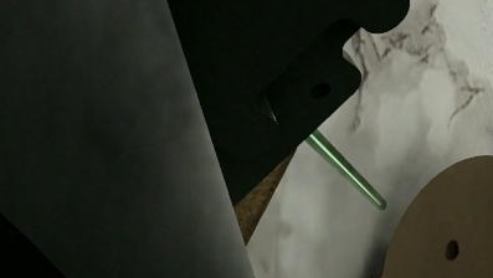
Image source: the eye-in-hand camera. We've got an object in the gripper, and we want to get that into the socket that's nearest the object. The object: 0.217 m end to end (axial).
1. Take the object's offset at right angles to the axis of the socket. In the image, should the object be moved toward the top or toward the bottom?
Bottom
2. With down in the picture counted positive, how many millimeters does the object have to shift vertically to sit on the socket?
0.9 mm
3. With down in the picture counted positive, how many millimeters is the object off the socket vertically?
-0.9 mm
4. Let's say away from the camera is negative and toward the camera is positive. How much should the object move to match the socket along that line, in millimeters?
+7.3 mm
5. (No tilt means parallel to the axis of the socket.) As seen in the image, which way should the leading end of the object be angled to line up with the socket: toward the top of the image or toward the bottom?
top
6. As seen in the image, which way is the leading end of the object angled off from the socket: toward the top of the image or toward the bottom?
bottom
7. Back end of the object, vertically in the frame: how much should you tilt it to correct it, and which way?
13°, down
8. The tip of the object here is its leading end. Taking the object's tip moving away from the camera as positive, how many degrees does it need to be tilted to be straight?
9°
